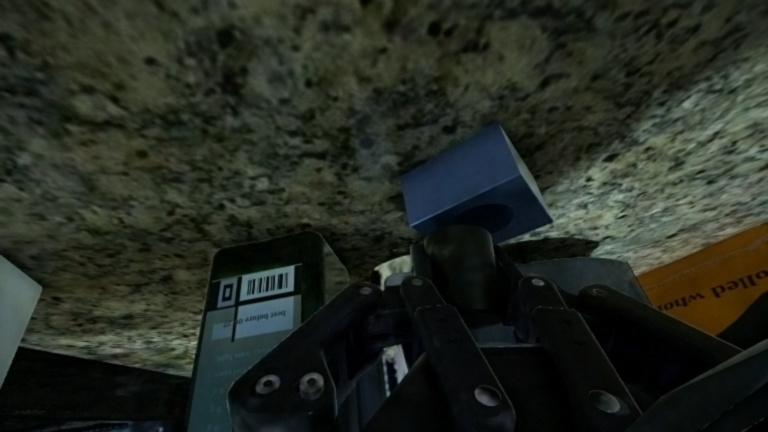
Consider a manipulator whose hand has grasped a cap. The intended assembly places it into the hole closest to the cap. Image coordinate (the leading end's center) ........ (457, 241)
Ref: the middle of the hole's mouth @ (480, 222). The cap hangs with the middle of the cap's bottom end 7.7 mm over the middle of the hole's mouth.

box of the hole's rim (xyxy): [448, 203, 514, 238]
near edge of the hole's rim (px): (477, 206)
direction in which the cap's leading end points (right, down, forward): [0.02, -0.86, 0.52]
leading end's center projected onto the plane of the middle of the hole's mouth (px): (453, 227)
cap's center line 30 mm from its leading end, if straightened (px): (473, 303)

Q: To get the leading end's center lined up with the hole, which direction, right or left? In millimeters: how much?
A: right, 13 mm

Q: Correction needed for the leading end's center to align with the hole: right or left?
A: right

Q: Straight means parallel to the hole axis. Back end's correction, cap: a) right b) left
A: a

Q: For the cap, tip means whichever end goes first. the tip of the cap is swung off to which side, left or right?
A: right
